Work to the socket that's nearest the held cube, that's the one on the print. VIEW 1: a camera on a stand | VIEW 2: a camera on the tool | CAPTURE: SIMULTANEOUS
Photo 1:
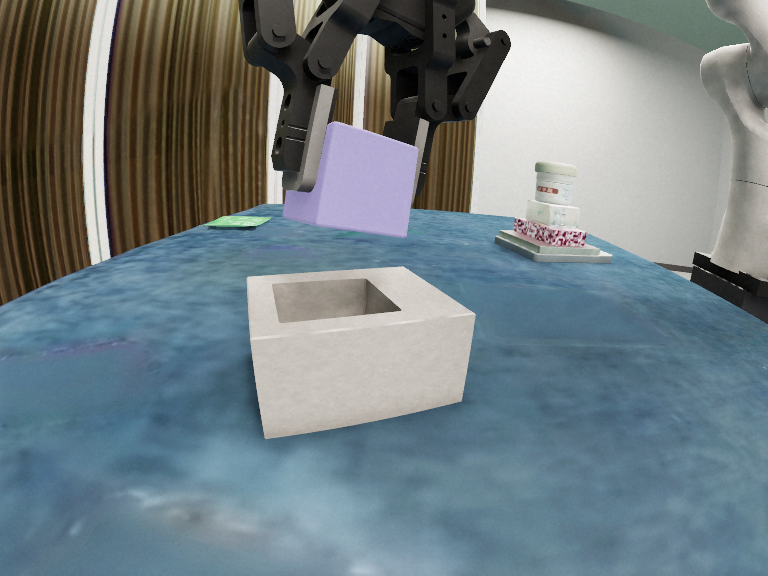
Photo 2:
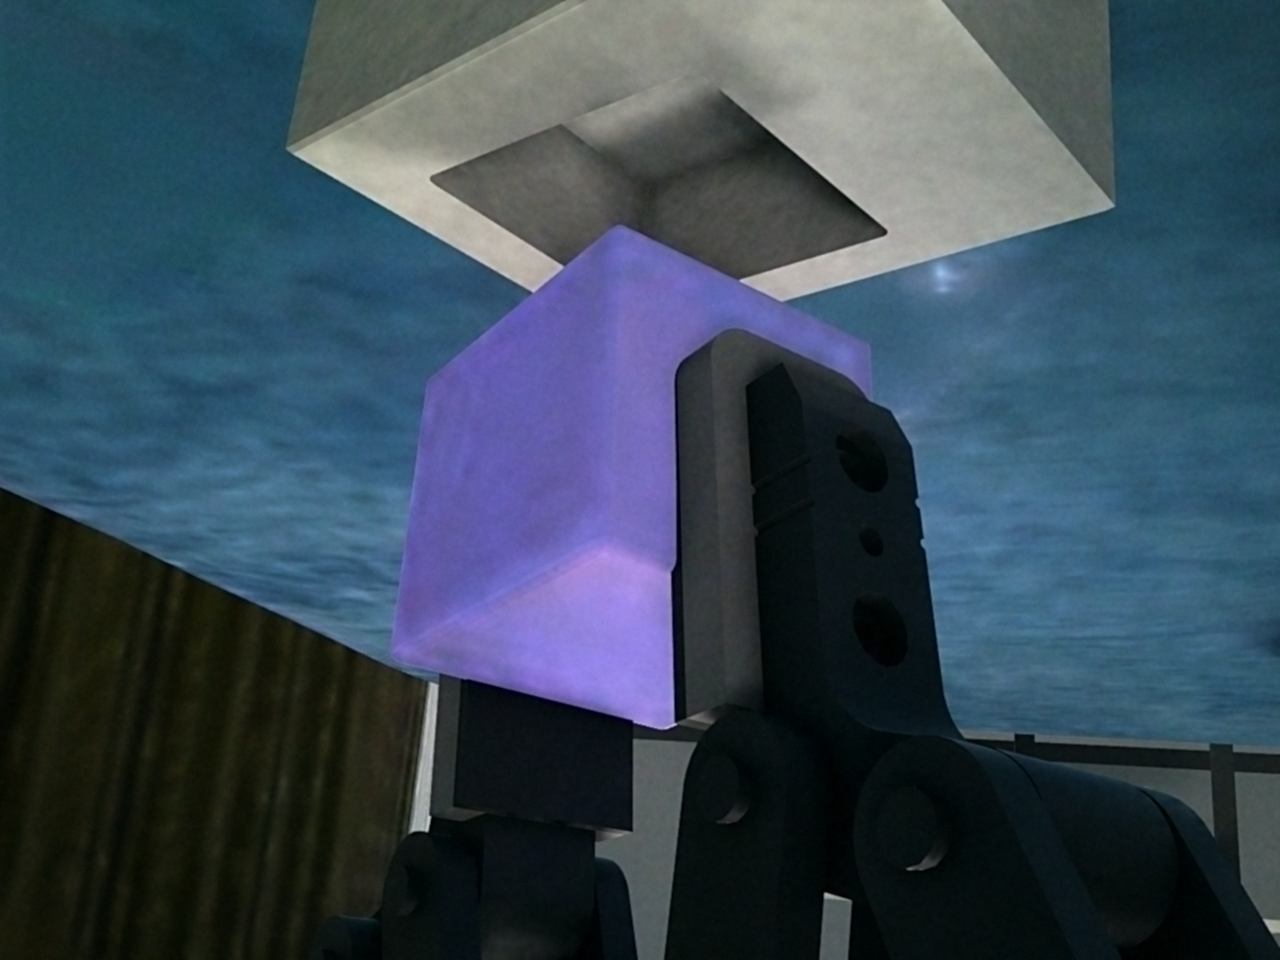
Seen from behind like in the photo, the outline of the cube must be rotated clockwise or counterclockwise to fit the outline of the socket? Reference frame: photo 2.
clockwise
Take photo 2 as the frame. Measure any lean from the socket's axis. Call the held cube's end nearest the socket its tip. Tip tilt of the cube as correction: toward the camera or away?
As correction, the tip should be tilted 10.1° toward the camera.
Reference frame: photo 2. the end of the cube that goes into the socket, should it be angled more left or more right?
right
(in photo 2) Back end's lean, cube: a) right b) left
a
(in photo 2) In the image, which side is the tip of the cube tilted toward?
Left
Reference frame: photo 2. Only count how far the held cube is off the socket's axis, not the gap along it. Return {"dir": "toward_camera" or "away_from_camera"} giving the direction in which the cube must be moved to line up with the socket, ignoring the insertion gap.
{"dir": "away_from_camera"}
